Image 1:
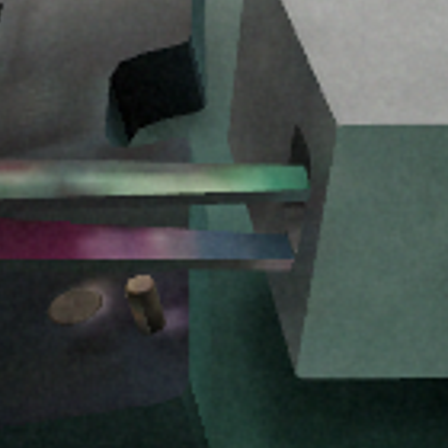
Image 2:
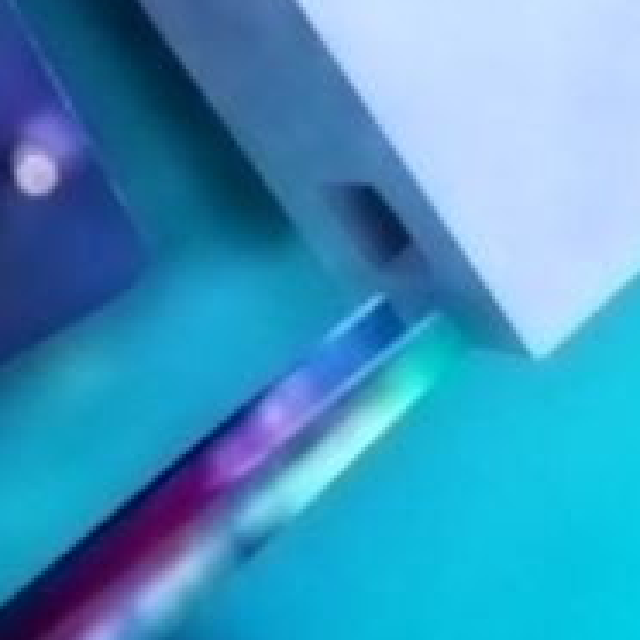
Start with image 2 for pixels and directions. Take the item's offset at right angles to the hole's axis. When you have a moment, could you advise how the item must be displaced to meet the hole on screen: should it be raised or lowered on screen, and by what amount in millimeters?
Raised, 6 mm

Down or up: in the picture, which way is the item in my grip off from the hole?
down

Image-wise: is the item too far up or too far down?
Too far down

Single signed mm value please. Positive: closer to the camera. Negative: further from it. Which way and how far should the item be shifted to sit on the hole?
1

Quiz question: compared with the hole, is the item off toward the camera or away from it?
Away from it

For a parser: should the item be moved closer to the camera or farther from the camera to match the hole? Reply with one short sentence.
It should be moved closer to the camera.

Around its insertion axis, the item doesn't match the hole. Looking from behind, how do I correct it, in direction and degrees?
Counter-clockwise by 6°

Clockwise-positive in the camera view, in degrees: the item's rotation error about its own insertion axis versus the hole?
6°
